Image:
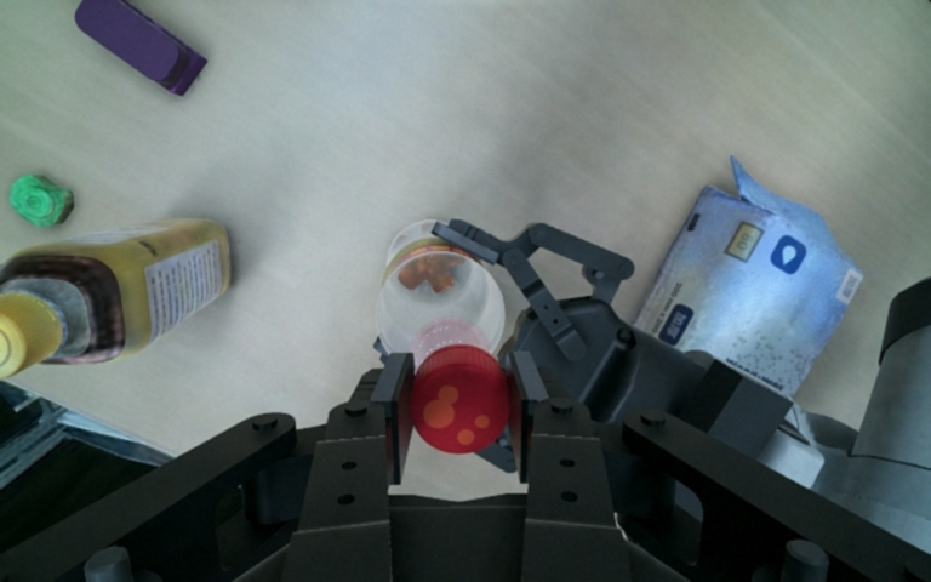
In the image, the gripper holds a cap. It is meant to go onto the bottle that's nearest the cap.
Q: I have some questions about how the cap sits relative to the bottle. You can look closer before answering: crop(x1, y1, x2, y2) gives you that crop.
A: crop(380, 290, 550, 460)
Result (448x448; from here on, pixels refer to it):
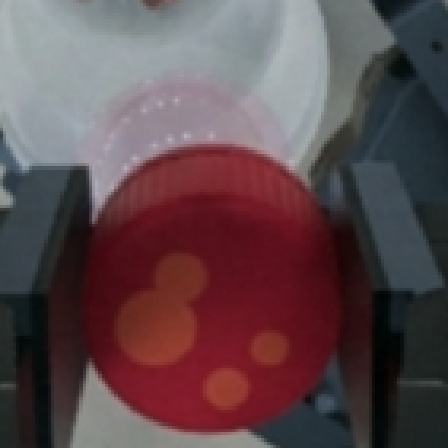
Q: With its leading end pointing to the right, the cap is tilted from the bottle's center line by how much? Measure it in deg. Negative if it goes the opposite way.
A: 6
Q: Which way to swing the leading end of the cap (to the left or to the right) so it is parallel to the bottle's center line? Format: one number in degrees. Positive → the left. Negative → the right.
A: 6
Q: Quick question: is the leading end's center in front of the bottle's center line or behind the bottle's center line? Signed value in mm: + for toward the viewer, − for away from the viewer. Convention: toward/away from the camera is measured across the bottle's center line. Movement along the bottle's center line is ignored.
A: 4.8
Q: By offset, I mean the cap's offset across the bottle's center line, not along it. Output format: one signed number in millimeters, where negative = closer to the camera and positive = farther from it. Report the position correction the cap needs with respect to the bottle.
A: 4.8
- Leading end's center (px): [211, 259]
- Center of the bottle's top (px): [192, 219]
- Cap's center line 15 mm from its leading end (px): [212, 318]
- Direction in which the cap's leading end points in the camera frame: [-0.02, -0.24, 0.97]
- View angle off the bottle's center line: 23°
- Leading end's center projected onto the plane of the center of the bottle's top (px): [191, 185]
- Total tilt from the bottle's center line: 6°
